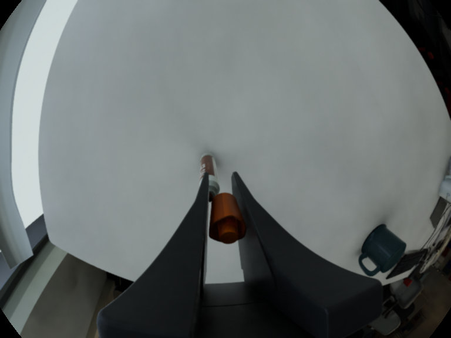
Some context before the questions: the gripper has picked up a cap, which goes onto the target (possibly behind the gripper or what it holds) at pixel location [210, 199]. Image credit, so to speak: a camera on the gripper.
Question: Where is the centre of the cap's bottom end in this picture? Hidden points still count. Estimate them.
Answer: (224, 202)
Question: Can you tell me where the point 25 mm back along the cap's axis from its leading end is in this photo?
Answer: (228, 232)
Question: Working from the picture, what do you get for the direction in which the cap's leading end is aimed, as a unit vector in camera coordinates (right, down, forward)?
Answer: [-0.09, -0.44, 0.89]
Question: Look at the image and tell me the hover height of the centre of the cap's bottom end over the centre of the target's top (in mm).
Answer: 24.1 mm
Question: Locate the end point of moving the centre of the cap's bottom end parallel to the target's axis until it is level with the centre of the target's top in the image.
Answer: (220, 186)
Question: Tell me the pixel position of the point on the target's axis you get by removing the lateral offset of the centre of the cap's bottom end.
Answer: (211, 217)
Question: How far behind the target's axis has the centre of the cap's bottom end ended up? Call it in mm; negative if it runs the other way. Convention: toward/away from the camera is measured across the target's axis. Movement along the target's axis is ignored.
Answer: -9.5
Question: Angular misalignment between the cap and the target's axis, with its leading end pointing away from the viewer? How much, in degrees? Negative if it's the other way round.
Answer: -8
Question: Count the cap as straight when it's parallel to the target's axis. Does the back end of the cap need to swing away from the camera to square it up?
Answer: No
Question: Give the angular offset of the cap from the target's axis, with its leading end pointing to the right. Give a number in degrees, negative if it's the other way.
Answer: 2
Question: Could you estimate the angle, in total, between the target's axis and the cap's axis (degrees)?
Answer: 8 degrees
